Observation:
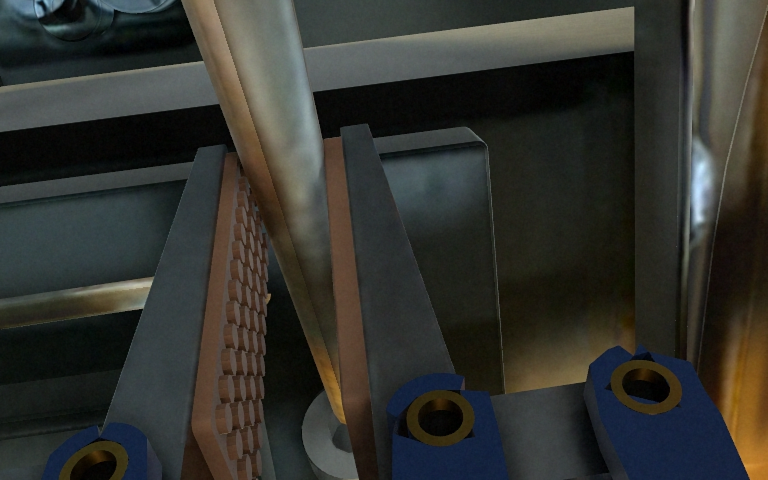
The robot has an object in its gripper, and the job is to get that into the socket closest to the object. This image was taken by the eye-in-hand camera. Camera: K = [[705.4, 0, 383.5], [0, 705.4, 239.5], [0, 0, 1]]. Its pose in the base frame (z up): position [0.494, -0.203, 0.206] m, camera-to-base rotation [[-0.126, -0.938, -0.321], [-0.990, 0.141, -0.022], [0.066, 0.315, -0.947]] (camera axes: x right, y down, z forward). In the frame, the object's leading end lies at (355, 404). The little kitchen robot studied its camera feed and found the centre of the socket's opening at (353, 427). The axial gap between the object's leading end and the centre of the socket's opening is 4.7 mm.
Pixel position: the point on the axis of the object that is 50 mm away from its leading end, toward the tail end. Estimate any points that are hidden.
(332, 324)
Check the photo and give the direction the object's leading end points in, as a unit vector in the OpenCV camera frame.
[0.07, 0.55, 0.83]
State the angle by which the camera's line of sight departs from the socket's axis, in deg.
23 deg
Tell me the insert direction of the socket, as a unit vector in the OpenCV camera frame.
[0.07, 0.60, 0.80]
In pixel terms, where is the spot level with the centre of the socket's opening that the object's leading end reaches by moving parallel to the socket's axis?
(356, 411)
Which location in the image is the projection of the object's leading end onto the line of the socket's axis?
(351, 420)
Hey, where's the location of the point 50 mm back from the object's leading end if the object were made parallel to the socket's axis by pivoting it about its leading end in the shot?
(333, 312)
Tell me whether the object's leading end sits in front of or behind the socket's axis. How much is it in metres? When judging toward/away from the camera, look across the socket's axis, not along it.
behind, 0.004 m
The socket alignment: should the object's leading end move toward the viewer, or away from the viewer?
toward
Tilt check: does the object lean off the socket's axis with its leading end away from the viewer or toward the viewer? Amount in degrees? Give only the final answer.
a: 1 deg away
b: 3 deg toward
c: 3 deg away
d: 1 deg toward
c
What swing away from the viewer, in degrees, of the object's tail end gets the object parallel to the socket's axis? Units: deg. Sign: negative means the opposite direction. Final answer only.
3
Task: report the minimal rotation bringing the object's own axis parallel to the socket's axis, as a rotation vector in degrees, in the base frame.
[0, 4, 0]
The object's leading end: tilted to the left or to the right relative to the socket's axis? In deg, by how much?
right, 1 deg
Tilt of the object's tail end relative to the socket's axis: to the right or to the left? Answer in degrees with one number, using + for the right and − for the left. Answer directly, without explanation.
-1
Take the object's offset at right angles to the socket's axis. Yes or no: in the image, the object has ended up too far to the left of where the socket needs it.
No
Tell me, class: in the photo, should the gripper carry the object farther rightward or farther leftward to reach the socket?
It should carry it farther leftward.
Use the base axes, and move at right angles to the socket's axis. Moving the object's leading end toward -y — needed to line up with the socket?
no
